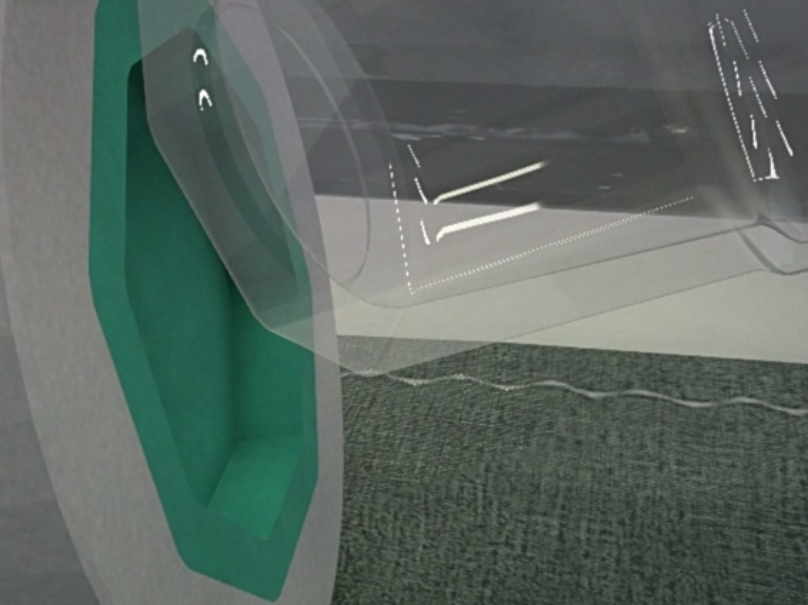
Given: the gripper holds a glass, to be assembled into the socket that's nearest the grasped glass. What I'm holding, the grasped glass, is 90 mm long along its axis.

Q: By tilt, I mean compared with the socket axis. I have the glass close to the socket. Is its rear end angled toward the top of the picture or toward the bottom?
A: Top
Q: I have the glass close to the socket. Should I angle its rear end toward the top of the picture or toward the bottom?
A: Bottom
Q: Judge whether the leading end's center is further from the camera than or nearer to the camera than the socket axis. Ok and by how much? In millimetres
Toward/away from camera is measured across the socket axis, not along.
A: nearer, 0.3 mm
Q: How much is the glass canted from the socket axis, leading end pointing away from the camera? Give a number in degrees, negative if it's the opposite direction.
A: 11.7
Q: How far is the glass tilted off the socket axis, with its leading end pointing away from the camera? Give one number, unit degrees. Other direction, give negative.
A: 11.7
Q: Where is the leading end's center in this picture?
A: x=287, y=147
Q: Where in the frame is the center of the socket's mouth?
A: x=230, y=286
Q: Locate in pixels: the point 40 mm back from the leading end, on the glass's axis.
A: x=566, y=12
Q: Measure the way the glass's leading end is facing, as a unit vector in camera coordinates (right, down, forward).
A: [-0.82, 0.28, 0.50]
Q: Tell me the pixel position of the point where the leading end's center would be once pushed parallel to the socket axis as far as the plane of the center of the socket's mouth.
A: x=207, y=163
